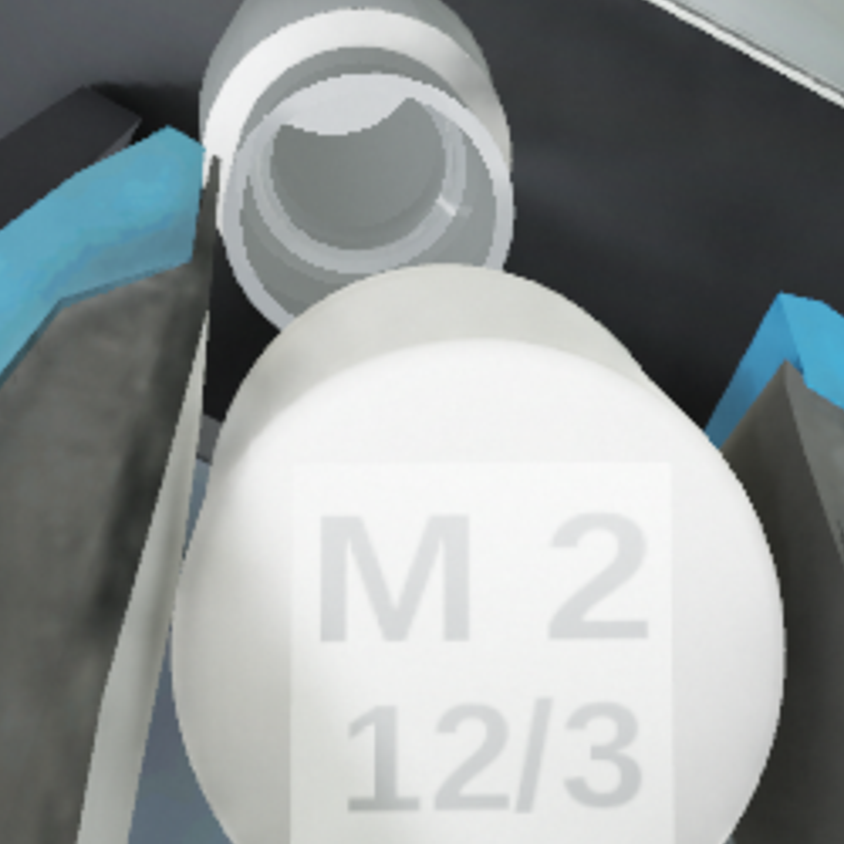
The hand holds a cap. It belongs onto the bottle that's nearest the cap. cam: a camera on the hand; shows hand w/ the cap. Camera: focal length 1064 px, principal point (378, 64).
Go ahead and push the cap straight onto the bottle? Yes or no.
No. Swing the cap's rear end 12 degrees farther from the camera, pivoting on its leading end. Move the cap 1.2 mm left and 15.6 mm closer to the camera. Then slide it straight on.
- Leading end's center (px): (444, 500)
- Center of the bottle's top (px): (369, 217)
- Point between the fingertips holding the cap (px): (481, 295)
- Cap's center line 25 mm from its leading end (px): (478, 640)
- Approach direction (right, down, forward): [-0.07, -0.15, 0.99]
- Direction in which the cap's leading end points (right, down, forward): [-0.03, 0.05, 1.00]
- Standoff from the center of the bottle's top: 36.2 mm
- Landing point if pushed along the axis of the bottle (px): (406, 335)
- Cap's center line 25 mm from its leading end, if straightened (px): (495, 713)
